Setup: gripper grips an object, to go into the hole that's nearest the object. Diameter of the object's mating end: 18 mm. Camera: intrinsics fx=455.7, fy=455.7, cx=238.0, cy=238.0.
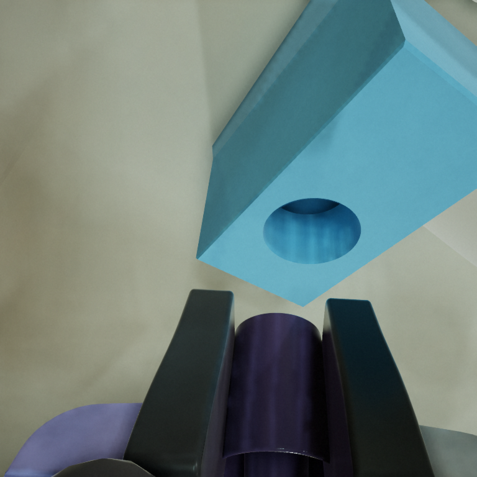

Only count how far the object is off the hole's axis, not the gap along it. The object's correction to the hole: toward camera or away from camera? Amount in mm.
Away from camera, 2.9 mm.
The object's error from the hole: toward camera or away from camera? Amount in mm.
Toward camera, 2.9 mm.
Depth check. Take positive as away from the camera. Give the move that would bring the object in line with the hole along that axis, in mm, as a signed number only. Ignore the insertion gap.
+2.9
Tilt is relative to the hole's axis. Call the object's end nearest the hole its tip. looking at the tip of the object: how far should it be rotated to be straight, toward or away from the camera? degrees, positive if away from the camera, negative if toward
-2°
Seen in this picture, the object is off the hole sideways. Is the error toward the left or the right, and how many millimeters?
Toward the left, 7.0 mm
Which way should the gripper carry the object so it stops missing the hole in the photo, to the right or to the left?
It should carry it to the right.
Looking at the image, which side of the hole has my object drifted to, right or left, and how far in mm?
Left, 7.0 mm
